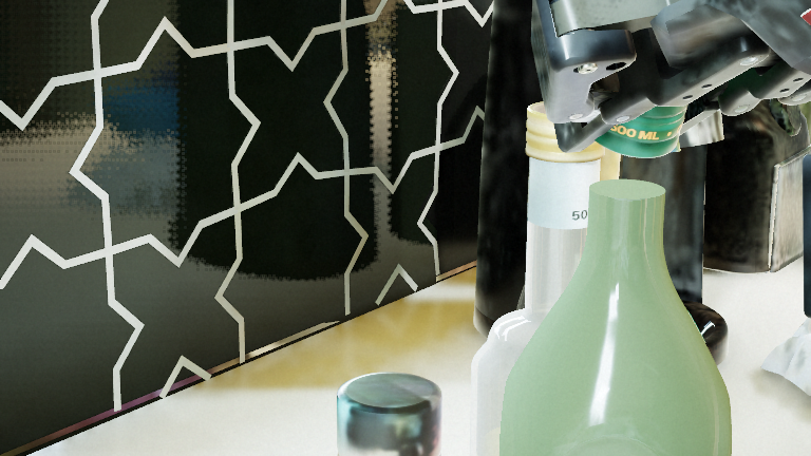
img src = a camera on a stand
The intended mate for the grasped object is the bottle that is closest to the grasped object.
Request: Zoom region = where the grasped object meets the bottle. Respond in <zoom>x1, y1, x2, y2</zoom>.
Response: <zoom>540, 80, 700, 240</zoom>
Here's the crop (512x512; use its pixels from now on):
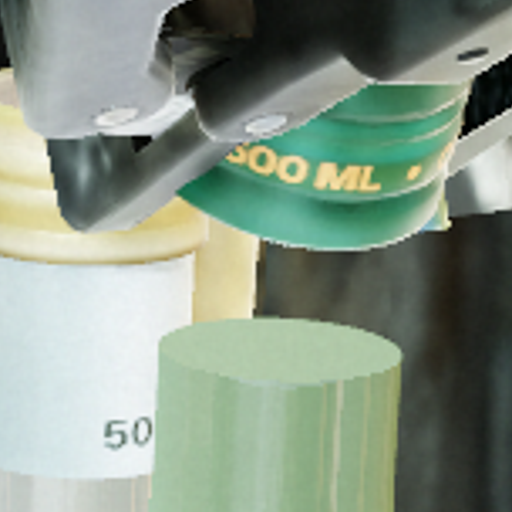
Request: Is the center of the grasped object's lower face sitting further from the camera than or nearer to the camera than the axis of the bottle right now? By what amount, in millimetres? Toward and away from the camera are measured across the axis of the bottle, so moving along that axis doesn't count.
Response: 0.1 mm nearer
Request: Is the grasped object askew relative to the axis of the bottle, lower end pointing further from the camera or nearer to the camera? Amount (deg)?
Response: 17° further
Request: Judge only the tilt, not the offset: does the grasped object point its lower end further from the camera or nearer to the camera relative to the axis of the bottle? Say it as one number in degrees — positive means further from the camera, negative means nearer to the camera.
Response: 17
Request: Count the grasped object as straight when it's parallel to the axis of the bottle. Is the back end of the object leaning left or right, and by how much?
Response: Right, 11°
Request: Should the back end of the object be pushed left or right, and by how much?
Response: Left, 11°
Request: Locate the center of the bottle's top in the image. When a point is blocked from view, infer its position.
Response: (279, 349)
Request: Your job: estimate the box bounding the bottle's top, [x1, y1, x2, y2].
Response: [159, 318, 400, 381]
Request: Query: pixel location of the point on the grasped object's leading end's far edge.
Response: (299, 103)
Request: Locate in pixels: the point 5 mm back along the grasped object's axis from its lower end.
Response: (299, 133)
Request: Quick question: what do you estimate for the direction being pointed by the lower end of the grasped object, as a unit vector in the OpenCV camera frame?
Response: [-0.14, 0.81, 0.57]
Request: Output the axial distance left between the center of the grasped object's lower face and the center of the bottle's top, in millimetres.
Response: 18.6
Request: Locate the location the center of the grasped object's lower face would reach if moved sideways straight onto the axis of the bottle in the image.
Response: (288, 174)
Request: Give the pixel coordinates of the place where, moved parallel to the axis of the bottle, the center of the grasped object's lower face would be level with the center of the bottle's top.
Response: (278, 349)
